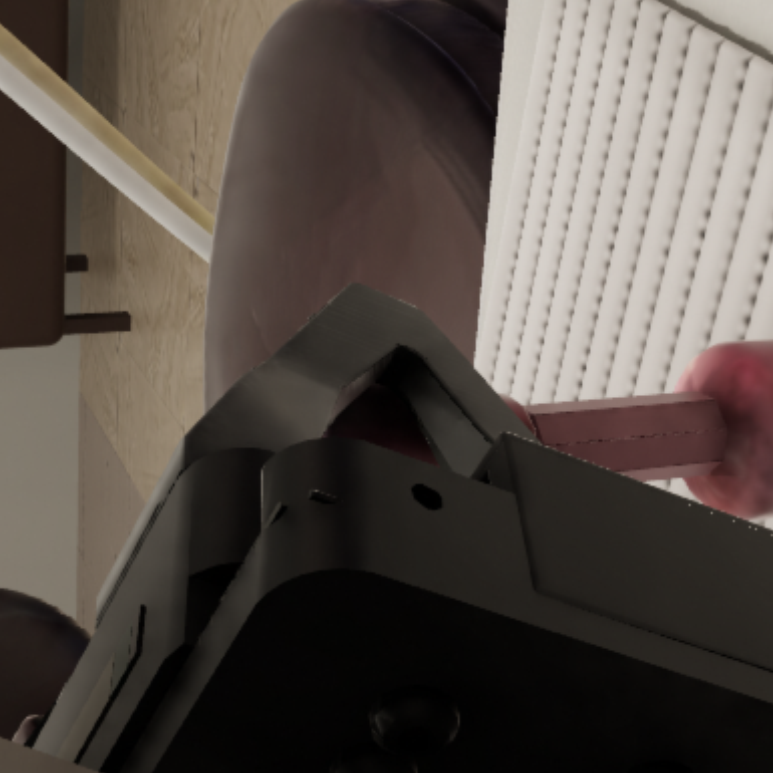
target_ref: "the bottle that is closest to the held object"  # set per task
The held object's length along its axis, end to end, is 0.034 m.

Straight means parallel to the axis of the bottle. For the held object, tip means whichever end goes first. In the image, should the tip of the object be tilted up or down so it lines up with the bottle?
up

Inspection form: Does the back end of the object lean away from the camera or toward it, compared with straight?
The back end leans 12° toward the camera.

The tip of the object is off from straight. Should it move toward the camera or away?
toward

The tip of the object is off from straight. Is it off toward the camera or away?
away
